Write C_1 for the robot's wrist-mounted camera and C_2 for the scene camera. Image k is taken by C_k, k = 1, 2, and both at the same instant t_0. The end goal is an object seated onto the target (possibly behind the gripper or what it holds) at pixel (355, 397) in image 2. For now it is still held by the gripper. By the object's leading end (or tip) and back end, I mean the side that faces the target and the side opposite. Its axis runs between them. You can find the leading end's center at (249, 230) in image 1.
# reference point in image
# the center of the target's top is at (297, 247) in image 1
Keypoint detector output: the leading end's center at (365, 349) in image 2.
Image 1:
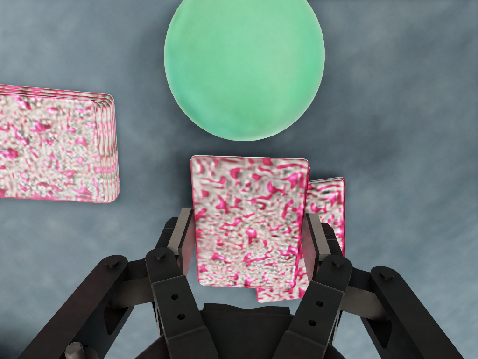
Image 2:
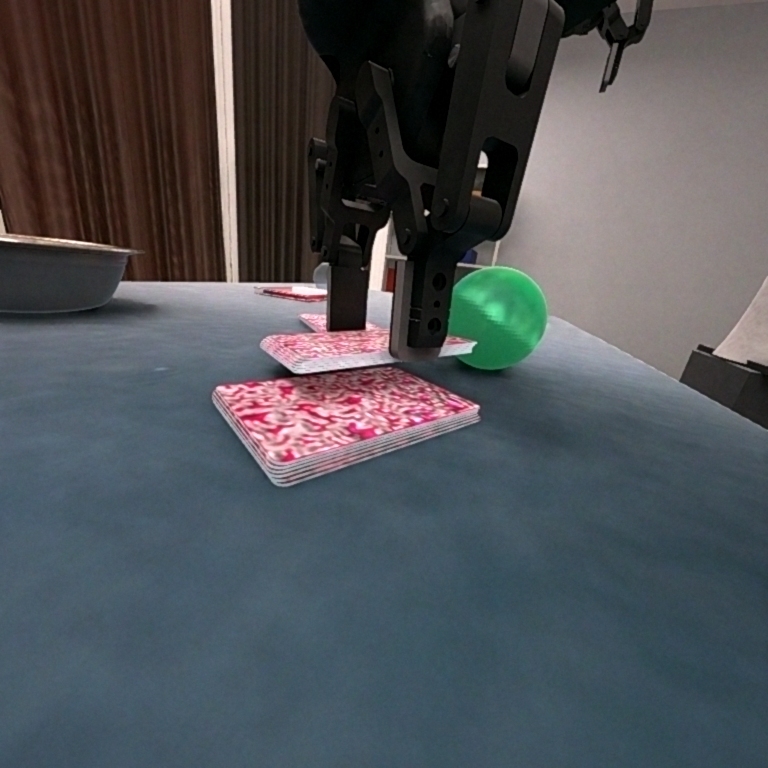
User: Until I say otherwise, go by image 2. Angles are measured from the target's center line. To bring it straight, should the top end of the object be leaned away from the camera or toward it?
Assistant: Lean it 2 degrees toward the camera.
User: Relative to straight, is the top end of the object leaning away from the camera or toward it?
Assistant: It leans 2 degrees away from the camera.
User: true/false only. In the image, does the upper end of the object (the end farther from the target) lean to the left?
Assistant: true
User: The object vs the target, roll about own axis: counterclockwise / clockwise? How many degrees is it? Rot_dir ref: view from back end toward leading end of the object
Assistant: Clockwise, 7°
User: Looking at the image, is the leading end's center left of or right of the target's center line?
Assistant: Right
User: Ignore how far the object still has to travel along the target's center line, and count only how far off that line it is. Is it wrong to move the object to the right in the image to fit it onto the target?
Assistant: Yes
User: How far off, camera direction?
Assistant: 37.1 mm too far from the camera.
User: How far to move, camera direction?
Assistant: 37.1 mm toward the camera.
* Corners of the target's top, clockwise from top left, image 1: (242, 191), (345, 178), (343, 294), (257, 304)
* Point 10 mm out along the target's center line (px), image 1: (300, 257)
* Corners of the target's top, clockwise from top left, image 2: (211, 386), (392, 365), (485, 406), (273, 467)
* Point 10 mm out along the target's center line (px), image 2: (357, 372)
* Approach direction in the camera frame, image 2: [-0.12, 0.94, 0.33]
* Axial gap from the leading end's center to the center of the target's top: 10.8 mm
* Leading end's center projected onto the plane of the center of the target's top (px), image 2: (363, 370)
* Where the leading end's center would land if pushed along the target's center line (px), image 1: (248, 220)
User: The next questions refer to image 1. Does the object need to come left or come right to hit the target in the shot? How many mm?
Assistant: Right, 25.6 mm
